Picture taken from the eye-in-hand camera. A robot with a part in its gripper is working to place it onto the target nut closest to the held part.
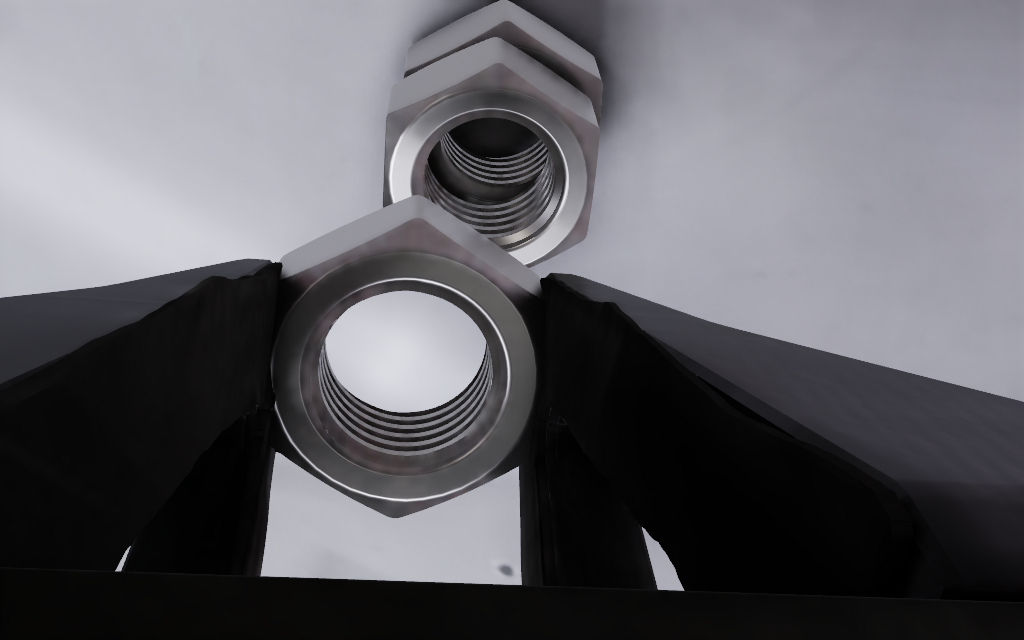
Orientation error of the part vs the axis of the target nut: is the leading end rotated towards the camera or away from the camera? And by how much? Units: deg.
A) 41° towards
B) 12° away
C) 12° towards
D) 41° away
B
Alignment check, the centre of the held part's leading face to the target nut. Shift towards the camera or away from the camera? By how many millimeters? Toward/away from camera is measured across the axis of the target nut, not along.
3.5 mm towards
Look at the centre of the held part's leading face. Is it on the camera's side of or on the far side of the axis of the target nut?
far side
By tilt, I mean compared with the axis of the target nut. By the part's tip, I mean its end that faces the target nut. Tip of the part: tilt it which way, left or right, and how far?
2° to the right
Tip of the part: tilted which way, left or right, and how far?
2° to the left
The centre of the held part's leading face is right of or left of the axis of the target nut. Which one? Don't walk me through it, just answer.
left
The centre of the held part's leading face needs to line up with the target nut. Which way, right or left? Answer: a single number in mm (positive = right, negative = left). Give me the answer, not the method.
+8.0
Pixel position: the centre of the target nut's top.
[488, 183]
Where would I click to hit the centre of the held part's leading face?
[406, 334]
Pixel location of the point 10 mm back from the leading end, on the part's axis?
[406, 371]
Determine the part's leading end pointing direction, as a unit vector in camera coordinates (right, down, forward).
[-0.08, -0.29, 0.95]
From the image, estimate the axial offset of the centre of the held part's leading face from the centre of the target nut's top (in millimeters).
27.6
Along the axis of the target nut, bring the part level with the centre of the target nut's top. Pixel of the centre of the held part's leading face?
[416, 210]
